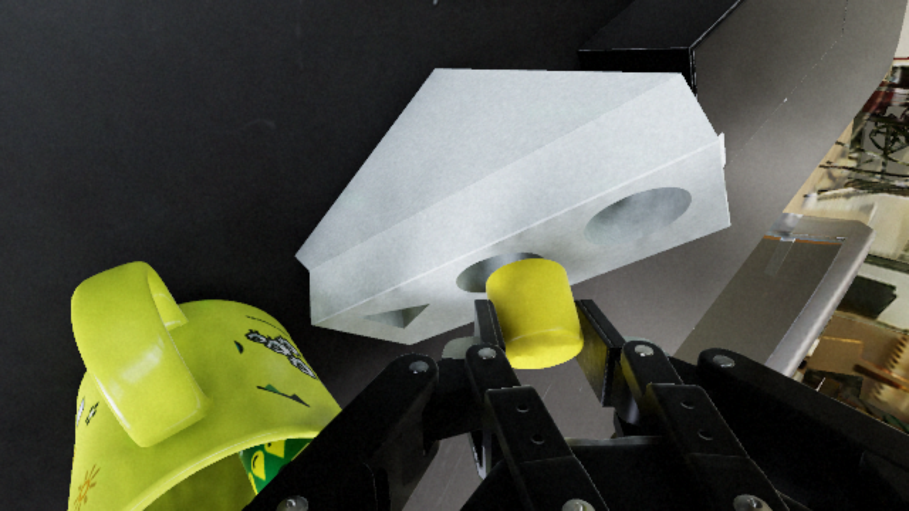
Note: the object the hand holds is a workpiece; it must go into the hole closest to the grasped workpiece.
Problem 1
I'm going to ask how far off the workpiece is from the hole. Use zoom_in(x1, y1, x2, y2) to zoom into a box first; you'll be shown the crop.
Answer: zoom_in(410, 200, 620, 410)
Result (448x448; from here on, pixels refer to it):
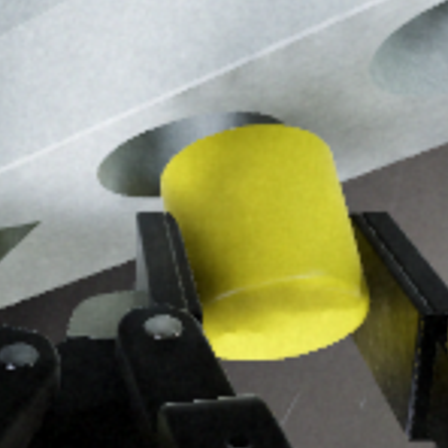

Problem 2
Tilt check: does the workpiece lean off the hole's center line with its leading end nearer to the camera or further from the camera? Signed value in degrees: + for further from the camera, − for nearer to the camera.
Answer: +11

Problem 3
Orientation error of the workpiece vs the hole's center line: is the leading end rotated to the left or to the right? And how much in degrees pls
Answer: 3 degrees right

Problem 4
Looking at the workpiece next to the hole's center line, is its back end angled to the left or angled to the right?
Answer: Left

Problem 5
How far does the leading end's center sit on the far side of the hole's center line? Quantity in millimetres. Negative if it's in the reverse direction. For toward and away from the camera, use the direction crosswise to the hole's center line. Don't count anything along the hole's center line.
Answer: +3.9
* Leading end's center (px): (246,174)
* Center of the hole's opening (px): (193,158)
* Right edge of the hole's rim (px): (289,134)
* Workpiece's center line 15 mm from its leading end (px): (260,247)
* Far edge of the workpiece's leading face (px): (254,216)
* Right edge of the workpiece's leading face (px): (332,158)
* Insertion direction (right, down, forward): [-0.17, -0.88, 0.44]
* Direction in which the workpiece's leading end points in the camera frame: [-0.07, -0.80, 0.60]
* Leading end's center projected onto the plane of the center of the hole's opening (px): (240,154)
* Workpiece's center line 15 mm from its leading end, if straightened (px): (267,253)
